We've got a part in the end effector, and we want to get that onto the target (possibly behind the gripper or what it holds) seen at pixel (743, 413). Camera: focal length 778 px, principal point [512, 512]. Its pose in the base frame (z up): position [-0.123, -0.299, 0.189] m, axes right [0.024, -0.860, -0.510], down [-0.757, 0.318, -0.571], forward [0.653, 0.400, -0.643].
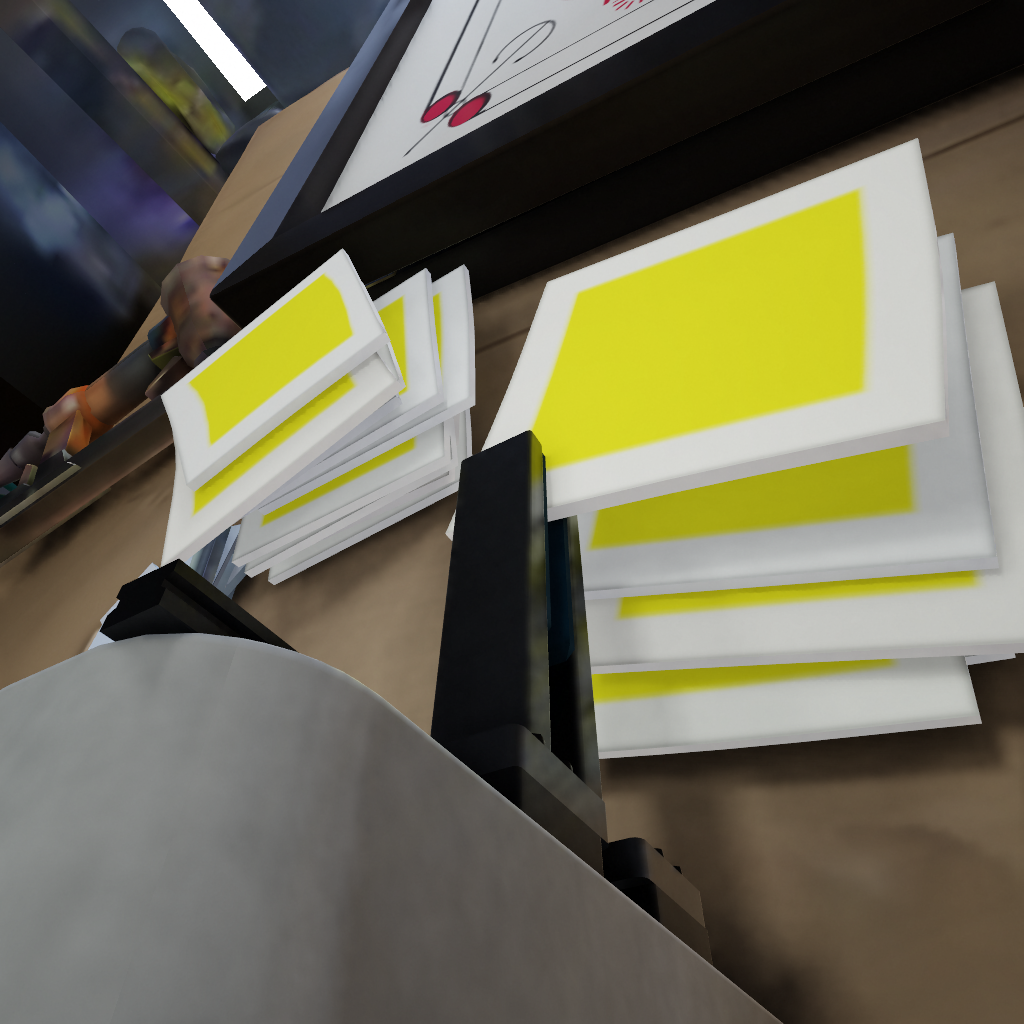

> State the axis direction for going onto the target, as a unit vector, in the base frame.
[0.00, 0.00, -1.00]
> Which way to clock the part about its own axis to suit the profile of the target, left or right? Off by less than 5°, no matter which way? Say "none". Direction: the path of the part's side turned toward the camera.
none
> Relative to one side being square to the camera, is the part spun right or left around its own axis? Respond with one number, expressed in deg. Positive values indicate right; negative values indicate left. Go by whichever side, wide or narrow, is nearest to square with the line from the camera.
-20
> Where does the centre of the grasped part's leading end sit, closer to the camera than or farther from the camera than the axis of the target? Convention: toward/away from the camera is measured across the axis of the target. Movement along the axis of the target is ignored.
farther
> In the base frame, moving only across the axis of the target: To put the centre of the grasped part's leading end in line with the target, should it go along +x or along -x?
-x
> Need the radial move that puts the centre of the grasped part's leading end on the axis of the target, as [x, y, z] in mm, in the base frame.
[-3.8, -4.8, 0.0]
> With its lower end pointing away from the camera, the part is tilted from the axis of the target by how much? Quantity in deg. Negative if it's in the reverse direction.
-5
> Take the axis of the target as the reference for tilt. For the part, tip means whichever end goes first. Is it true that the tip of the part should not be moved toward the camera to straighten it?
Yes
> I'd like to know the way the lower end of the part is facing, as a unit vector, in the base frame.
[-0.08, 0.00, -1.00]
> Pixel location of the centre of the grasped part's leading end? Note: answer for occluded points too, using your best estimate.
[691, 345]
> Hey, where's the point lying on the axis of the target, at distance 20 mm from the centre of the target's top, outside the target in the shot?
[717, 359]
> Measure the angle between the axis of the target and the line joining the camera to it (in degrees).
47°
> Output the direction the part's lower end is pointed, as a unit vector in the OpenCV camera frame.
[0.51, 0.63, 0.59]
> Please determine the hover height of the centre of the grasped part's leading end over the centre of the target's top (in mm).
24.1 mm
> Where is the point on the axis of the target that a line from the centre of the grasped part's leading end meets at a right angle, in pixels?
[711, 347]
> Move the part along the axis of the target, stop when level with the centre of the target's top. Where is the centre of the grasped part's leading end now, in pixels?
[723, 409]
